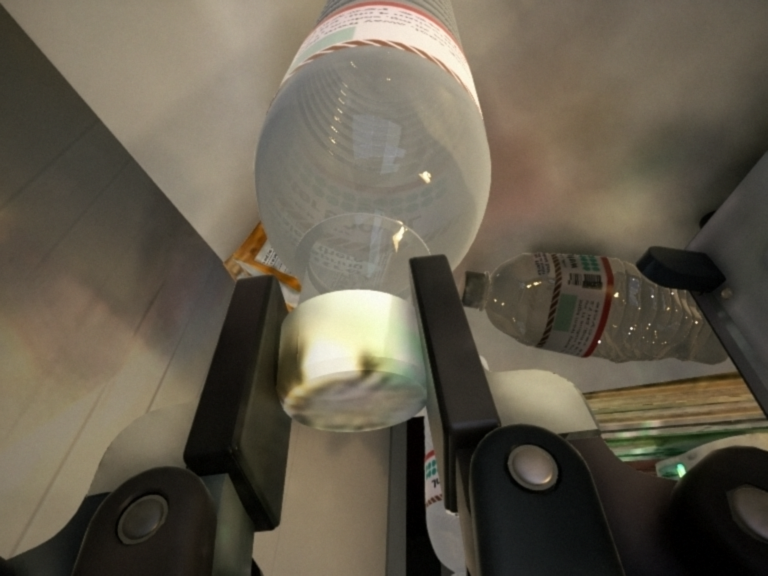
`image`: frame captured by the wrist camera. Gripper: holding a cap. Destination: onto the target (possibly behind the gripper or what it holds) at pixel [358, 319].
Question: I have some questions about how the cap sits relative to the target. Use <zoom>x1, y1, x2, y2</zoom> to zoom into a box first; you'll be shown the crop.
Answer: <zoom>220, 170, 490, 440</zoom>
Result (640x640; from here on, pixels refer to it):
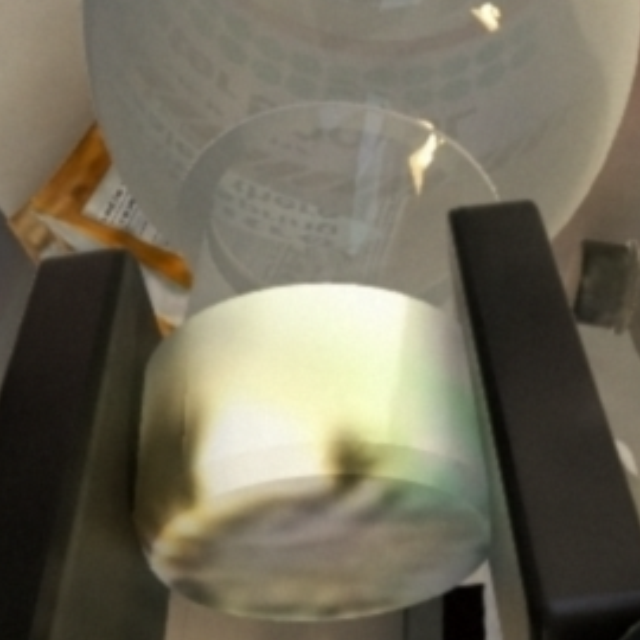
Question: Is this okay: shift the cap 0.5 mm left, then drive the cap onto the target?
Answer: Not yet. That move goes the wrong way. Swing the cap's back end 7.3° left and 4.1° closer to the camera, pivoting on its leading end. Shift the cap 0.5 mm right. Then guide it straight on.
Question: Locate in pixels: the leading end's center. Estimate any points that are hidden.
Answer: x=317, y=390
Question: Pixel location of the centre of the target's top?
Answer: x=327, y=353
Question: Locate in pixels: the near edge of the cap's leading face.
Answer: x=330, y=283
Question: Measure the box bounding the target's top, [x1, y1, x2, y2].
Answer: [180, 248, 475, 438]
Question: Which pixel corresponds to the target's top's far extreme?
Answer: x=318, y=438
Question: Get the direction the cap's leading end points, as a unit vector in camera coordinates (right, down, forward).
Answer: [-0.08, -0.77, 0.63]
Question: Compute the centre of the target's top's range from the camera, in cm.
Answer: 8.5 cm
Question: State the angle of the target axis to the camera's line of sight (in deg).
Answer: 50.4°
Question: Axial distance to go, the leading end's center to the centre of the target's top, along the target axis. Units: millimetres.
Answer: 3.8 mm
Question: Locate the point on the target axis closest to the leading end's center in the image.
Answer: x=324, y=390
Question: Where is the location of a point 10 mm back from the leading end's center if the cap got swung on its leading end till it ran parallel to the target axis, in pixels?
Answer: x=305, y=499
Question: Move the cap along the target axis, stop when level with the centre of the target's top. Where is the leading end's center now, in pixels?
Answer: x=321, y=354
